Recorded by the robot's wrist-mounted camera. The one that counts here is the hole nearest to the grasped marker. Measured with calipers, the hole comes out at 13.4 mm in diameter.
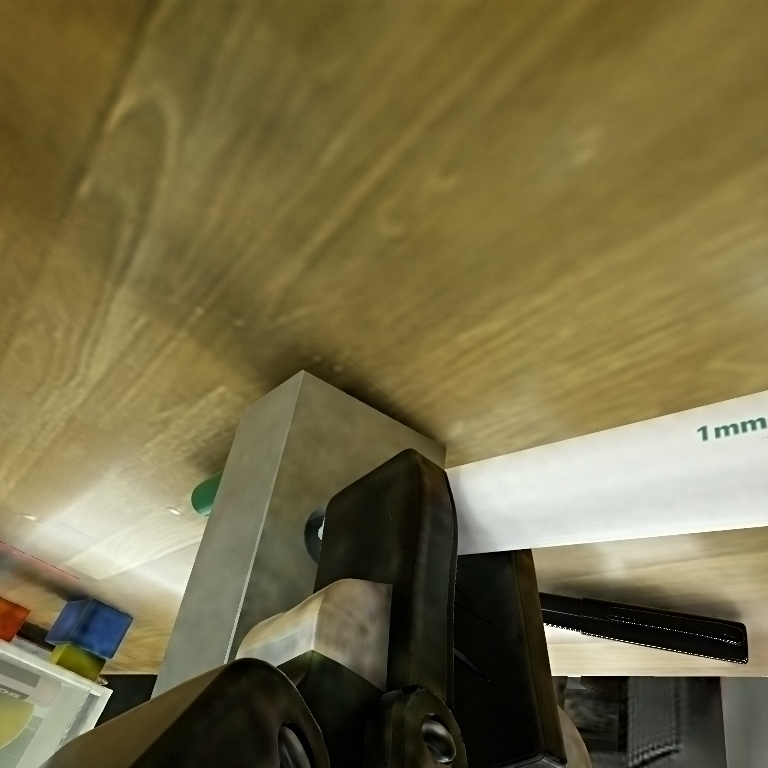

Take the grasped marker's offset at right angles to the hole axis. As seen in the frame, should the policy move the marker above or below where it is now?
Below
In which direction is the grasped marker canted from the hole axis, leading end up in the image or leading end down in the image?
up
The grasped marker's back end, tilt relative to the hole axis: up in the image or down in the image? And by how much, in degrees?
down, 4.0°
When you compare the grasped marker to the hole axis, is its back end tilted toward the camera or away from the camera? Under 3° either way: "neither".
neither
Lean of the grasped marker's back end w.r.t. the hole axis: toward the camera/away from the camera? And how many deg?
away, 1.8°
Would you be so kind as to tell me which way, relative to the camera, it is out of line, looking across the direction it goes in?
Toward the camera
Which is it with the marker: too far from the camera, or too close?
Too close to the camera, 3.8 mm.
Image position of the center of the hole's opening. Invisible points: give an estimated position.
[330, 536]
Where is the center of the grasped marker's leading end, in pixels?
[321, 533]
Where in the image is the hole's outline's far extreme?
[353, 530]
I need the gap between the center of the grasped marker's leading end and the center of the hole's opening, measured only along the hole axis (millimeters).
2.4 mm
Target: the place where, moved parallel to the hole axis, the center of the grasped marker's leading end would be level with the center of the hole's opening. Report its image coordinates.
[314, 535]
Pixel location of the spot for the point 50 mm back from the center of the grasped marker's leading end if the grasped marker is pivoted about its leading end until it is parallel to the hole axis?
[500, 480]
